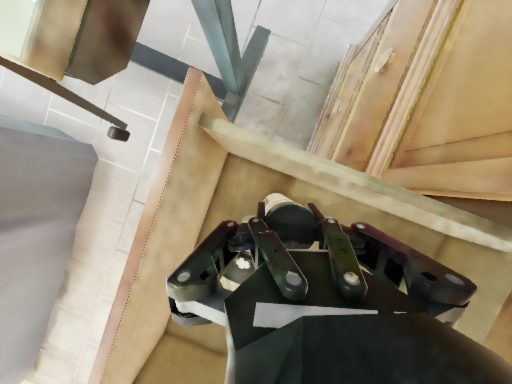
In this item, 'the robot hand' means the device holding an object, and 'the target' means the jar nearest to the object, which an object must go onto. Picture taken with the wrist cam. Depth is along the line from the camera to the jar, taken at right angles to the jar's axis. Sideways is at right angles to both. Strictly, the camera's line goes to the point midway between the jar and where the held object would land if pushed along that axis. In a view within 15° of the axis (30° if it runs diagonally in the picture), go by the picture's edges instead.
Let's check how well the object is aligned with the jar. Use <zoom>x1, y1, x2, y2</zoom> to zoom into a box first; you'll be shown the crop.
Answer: <zoom>240, 180, 340, 280</zoom>
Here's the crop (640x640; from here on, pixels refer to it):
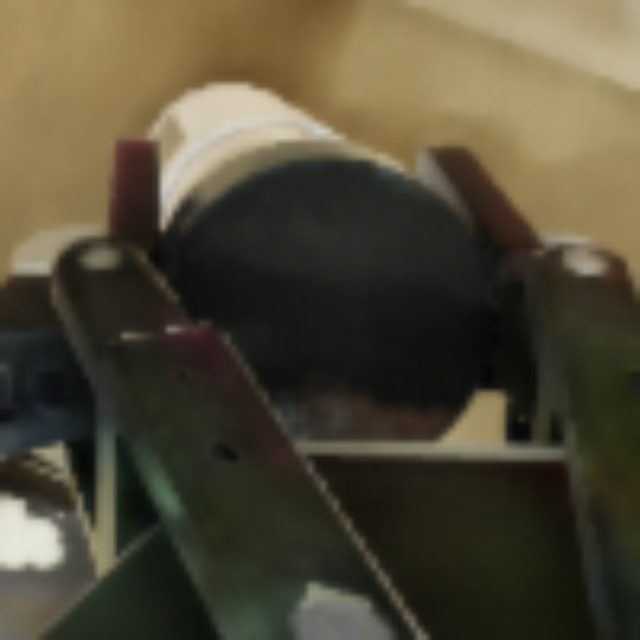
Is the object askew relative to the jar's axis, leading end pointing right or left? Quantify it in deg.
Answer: 0.0°
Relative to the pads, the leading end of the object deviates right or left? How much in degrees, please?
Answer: 1.6° left
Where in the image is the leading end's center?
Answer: (306, 293)
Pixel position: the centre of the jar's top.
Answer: (284, 256)
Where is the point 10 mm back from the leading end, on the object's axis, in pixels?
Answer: (322, 319)
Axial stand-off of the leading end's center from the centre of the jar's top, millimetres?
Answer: Unclear at this size: roughly 10 to 28 mm. A closer look would settle it.
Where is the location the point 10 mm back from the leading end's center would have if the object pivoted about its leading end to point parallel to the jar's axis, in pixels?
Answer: (318, 314)
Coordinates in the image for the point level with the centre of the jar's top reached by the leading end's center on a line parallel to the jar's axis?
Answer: (282, 255)
